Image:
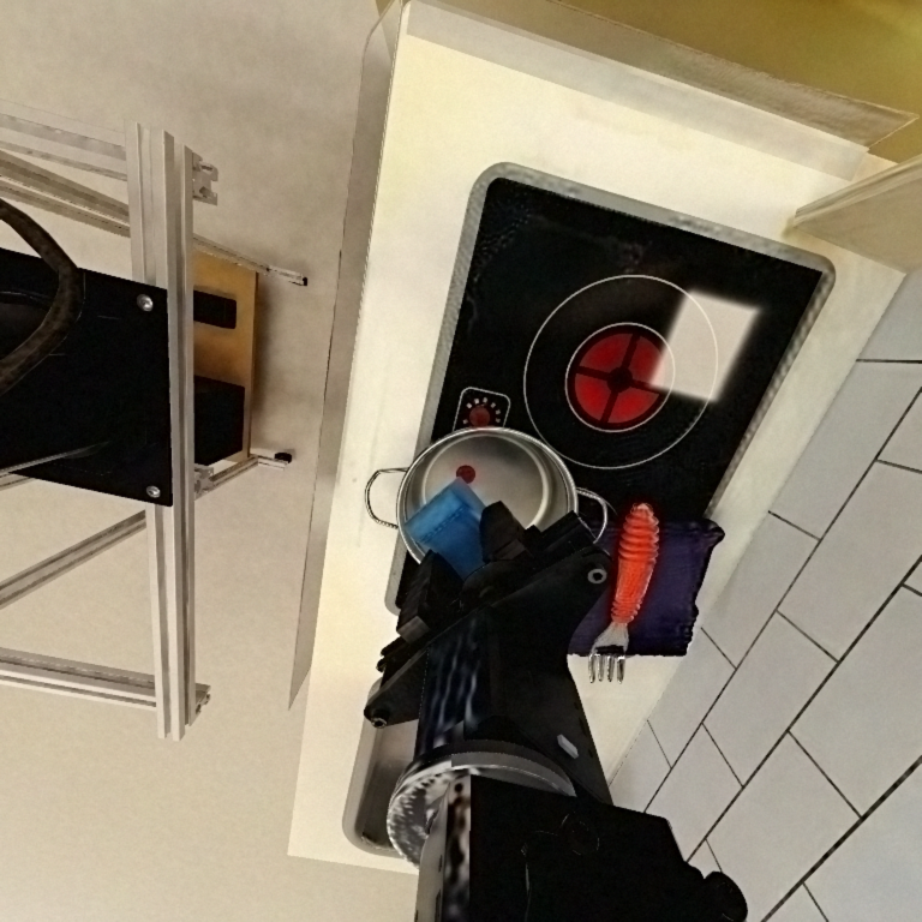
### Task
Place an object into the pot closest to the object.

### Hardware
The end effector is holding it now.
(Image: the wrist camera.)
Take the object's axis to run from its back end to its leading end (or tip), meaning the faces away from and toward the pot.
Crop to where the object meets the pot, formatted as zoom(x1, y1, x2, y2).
zoom(290, 300, 680, 690)
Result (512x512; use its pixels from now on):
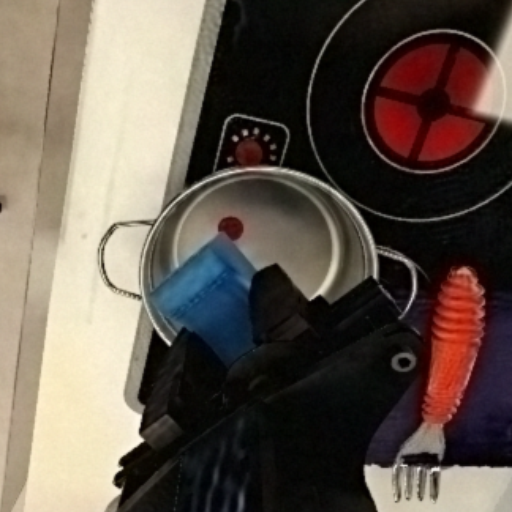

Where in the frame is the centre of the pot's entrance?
(258,282)

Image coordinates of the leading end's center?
(246,311)

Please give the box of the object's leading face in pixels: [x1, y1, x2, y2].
[169, 229, 325, 391]

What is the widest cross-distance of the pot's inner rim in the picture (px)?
228 px

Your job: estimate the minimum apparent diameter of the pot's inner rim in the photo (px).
204 px

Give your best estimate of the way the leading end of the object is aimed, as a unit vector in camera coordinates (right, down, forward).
[0.16, -0.14, 0.98]

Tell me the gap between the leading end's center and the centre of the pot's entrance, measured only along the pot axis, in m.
0.012 m

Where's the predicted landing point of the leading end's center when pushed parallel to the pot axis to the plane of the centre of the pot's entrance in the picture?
(245,296)

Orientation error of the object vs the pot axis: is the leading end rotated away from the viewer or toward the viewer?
Away

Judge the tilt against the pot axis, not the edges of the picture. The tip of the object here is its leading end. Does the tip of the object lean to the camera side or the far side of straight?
It leans to the far side, by 11°.

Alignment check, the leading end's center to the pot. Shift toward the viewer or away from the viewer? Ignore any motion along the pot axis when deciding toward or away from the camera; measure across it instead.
Toward

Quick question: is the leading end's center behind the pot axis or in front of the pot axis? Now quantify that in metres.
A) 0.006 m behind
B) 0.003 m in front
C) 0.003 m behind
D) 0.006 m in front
A

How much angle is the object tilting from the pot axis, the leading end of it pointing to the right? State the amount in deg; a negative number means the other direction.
8

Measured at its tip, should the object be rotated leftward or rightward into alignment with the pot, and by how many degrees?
Leftward, 8°
